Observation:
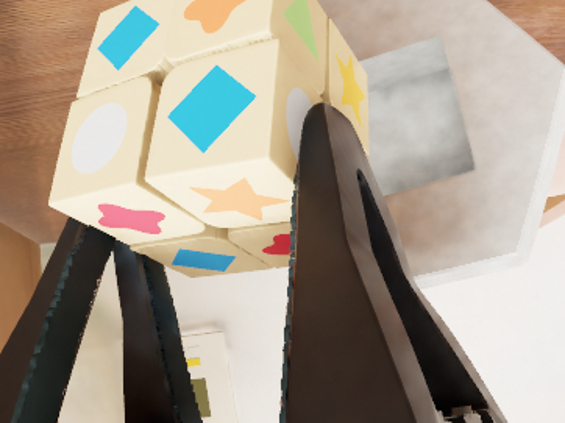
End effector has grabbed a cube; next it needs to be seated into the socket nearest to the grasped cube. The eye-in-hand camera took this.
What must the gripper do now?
Swing the cube's tail end 13° down in the image, pivoting on its leading end. Turn it 5° counterclockwise, as seen from its tail end. Move the cube 10.0 mm right and 33.0 mm up in the image. Then slide it straight in.
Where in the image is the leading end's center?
x=278, y=176
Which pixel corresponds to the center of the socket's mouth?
x=389, y=120
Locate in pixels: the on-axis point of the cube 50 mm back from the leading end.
x=158, y=69
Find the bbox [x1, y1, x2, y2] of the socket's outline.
[312, 34, 476, 208]
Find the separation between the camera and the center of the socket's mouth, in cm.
21.5 cm
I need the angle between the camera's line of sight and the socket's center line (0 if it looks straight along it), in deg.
24°
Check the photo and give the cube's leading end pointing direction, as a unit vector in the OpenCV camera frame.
[0.41, 0.43, 0.81]
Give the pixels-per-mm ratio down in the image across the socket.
2.7
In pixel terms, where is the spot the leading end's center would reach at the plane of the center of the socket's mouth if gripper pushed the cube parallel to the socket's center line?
x=364, y=213
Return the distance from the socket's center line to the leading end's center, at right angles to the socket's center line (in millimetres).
34.5 mm
